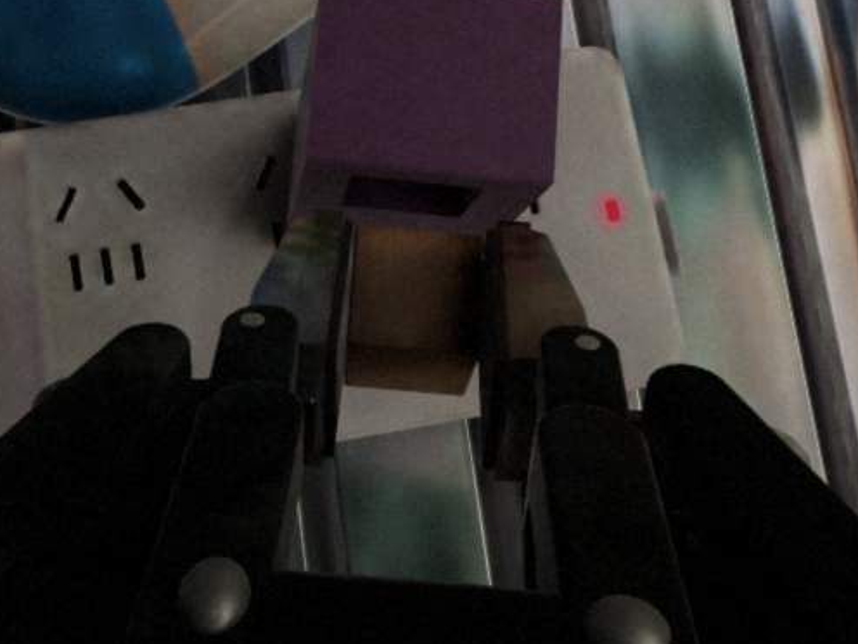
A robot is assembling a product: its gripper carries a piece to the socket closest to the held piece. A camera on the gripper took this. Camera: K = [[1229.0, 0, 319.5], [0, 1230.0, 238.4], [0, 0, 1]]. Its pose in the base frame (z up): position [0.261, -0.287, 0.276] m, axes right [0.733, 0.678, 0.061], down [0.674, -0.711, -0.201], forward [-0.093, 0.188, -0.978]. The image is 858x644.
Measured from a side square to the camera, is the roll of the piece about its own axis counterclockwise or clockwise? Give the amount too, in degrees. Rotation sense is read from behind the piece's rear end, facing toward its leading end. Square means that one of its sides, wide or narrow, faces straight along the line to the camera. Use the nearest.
3° clockwise
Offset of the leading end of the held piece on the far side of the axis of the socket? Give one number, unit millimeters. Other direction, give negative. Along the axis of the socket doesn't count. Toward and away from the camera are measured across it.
-3.6
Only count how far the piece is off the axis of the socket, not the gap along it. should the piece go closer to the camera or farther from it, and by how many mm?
farther from the camera, 3.6 mm
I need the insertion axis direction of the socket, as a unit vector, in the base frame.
[-0.61, 0.79, 0.00]
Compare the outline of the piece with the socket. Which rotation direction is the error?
Counterclockwise
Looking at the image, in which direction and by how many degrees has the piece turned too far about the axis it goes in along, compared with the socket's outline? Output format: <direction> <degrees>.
counterclockwise 5
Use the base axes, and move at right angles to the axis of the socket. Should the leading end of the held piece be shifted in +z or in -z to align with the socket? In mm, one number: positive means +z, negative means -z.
-3.8
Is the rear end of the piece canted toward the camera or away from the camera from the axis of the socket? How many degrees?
13° toward
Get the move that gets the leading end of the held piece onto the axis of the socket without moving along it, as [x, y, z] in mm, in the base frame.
[-1.1, -0.9, -3.8]
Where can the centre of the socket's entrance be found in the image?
[408, 197]
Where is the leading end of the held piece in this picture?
[415, 255]
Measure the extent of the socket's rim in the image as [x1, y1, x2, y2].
[339, 174, 484, 217]
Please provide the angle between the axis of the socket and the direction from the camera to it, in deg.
76
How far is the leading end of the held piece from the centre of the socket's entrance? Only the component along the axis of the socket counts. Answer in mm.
10.4 mm
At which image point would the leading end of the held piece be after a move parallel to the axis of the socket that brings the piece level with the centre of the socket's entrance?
[420, 192]
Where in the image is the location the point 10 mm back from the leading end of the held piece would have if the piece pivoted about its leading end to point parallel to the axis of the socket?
[410, 317]
